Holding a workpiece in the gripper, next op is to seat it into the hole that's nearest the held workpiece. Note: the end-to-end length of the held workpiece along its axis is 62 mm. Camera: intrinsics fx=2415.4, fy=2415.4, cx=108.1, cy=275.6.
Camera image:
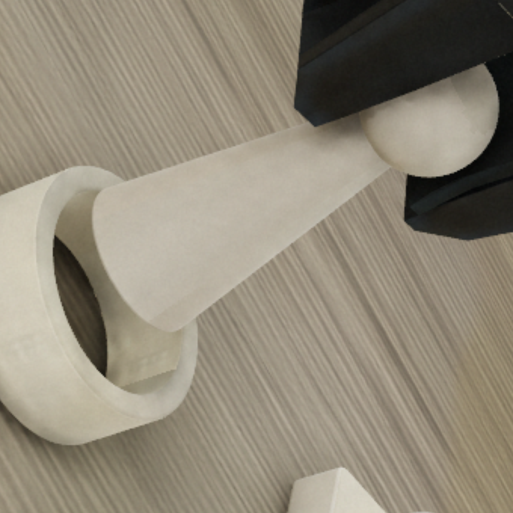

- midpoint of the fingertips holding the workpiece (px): (364, 115)
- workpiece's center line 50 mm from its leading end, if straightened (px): (421, 157)
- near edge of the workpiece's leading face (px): (104, 271)
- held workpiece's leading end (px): (139, 260)
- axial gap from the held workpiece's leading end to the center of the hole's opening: 5 mm
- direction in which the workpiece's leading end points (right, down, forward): [-0.79, 0.42, 0.45]

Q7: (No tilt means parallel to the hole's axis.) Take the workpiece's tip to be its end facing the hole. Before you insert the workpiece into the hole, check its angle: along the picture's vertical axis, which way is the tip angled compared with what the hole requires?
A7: Down
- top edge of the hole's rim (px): (85, 190)
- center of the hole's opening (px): (121, 291)
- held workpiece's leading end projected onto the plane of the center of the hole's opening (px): (111, 270)

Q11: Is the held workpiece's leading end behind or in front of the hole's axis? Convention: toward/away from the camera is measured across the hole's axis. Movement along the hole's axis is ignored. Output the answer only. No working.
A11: in front
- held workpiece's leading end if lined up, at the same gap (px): (149, 281)

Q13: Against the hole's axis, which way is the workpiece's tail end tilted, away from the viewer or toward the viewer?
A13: away
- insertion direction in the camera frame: [-0.79, 0.29, 0.54]
